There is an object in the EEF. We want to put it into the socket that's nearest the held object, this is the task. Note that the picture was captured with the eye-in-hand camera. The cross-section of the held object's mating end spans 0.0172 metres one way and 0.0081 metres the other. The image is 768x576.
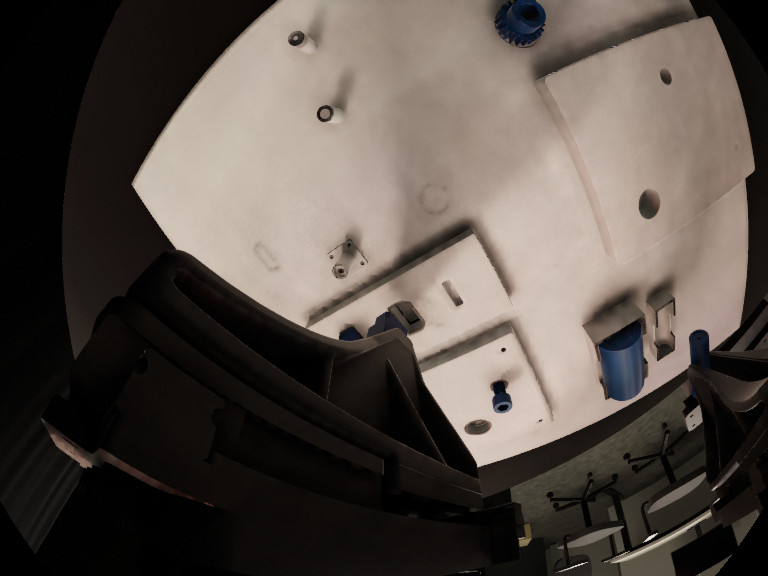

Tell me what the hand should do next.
Twist the object 5 deg clockwise, as seen from its tail end. Move the object 7.5 mm right and 3.6 mm away from the camera. Then guide it straight in.
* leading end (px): (392, 325)
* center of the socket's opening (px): (407, 317)
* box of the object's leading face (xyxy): [376, 309, 409, 339]
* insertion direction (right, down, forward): [0.12, -0.48, 0.87]
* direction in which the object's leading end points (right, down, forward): [0.11, -0.48, 0.87]
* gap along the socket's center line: 13.7 mm
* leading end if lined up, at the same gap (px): (406, 332)
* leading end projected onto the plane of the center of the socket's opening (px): (395, 310)
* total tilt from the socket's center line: 1 deg
